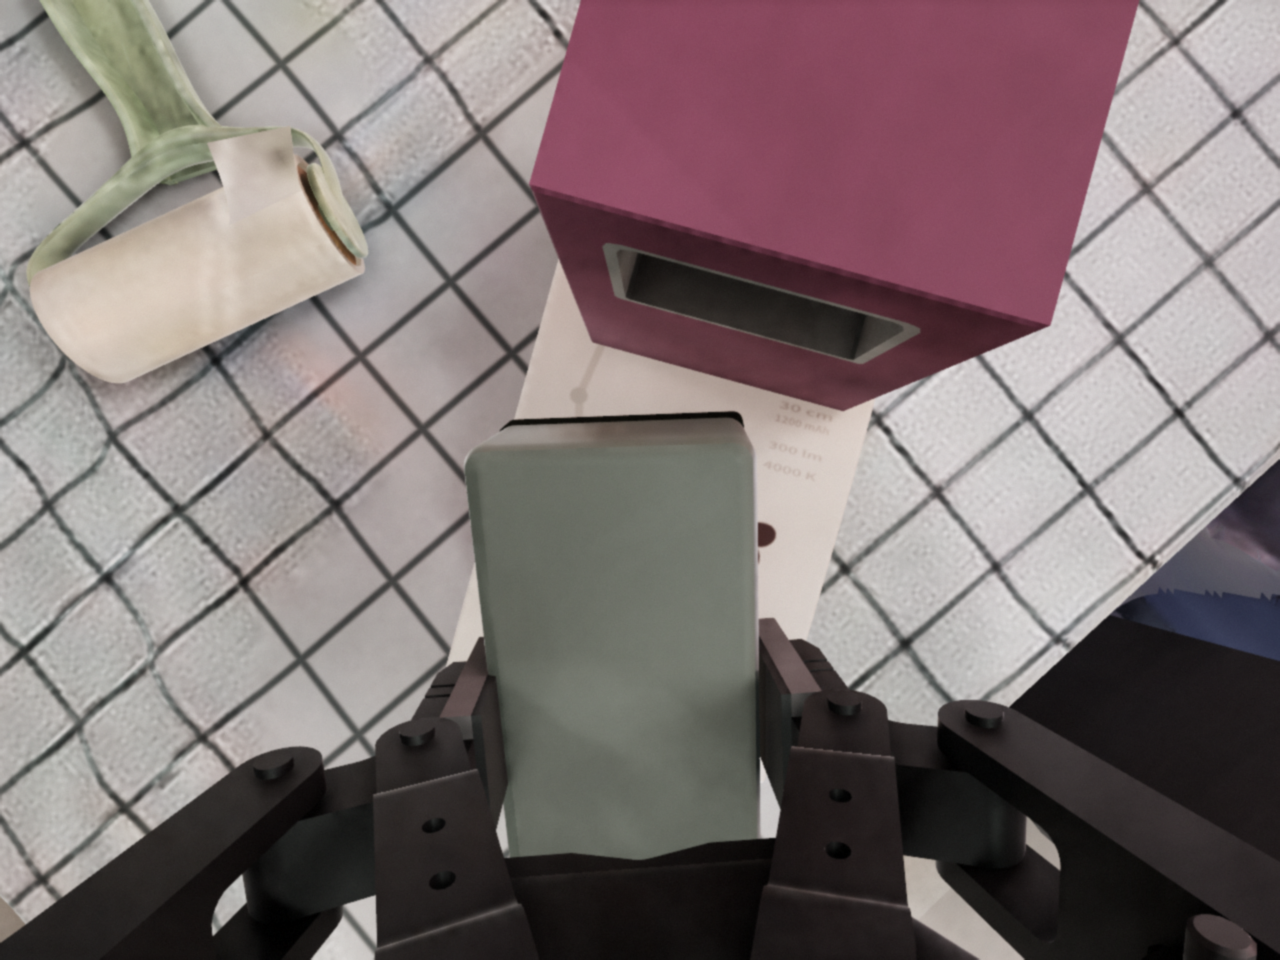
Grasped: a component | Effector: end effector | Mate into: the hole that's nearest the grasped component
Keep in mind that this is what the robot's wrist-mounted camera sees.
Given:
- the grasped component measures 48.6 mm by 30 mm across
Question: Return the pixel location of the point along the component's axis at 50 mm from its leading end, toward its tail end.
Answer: (629, 674)
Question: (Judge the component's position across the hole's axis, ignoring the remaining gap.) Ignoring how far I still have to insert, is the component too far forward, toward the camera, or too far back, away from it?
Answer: It's too far forward.
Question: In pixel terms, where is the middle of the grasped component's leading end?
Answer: (614, 425)
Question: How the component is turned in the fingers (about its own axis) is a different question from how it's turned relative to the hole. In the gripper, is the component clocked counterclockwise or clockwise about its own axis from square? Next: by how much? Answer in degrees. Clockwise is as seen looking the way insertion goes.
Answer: counterclockwise, 7°
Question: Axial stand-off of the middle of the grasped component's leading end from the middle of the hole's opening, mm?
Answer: 27.4 mm
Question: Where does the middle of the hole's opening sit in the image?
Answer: (749, 310)
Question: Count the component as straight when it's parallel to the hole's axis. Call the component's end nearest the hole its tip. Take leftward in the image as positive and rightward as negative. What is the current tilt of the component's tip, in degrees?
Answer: 18°
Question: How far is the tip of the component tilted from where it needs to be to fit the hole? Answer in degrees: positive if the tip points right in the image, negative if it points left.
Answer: -18°
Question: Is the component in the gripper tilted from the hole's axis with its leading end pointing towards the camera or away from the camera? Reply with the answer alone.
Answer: towards
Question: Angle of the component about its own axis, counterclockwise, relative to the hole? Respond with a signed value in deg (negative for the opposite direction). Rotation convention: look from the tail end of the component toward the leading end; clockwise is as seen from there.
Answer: 2
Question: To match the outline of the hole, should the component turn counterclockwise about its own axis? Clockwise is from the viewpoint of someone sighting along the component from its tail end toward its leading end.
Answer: no
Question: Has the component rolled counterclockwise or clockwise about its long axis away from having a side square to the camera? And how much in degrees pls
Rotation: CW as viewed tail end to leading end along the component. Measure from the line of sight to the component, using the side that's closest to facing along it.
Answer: counterclockwise, 7°
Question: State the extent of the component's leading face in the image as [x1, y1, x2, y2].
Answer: [461, 407, 752, 448]
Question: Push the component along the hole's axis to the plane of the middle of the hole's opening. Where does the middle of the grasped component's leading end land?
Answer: (655, 279)
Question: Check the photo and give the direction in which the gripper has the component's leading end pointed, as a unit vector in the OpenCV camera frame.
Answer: [-0.05, -0.97, -0.26]
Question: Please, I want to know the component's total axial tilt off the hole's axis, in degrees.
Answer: 24°
